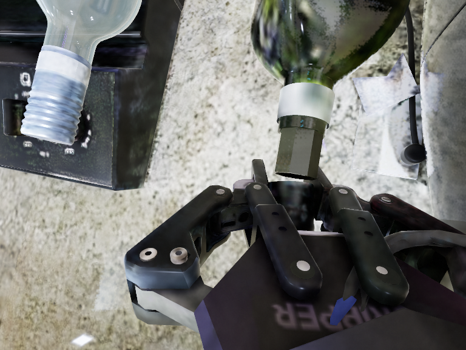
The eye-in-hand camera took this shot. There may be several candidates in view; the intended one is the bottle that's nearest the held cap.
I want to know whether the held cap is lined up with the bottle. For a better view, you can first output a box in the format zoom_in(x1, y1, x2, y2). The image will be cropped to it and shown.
zoom_in(230, 170, 330, 270)
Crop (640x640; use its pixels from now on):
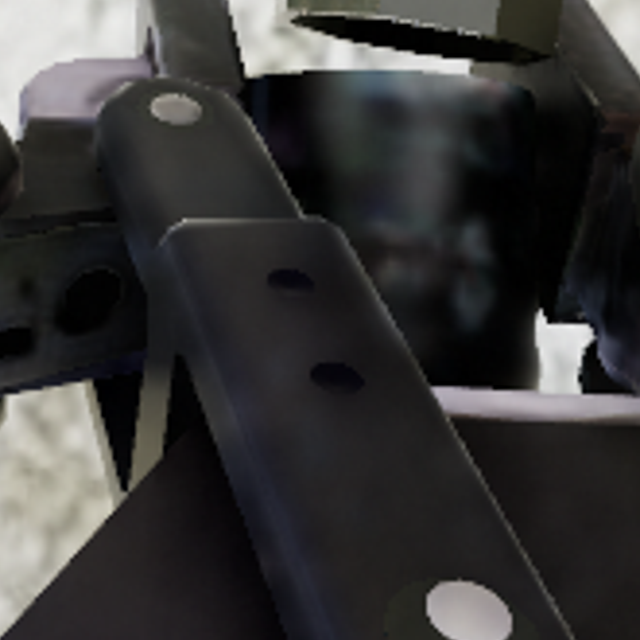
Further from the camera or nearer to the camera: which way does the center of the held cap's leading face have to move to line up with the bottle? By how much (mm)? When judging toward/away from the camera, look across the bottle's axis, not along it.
Unclear from this view: somewhere between 12.0 mm nearer and 1.0 mm further. I'd look again from closer, or from another side.
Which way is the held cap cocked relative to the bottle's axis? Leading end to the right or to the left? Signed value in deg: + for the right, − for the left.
-9.3
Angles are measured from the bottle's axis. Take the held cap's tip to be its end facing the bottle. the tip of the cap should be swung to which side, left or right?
right
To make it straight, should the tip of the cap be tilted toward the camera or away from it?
The tip should be tilted 5.1° toward the camera.
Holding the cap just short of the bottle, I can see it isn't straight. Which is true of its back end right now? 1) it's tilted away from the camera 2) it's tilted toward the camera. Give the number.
2
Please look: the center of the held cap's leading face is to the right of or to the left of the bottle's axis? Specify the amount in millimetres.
left, 2.8 mm
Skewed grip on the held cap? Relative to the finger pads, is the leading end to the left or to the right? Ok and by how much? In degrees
left, 0.3 degrees
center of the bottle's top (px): [408, 38]
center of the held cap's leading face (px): [367, 98]
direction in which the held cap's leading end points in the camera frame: [0.04, -0.98, 0.20]
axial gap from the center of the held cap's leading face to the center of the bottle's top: 5.4 mm
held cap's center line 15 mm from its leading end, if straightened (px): [342, 253]
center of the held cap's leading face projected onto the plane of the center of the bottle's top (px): [376, 43]
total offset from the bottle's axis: 8.6 mm
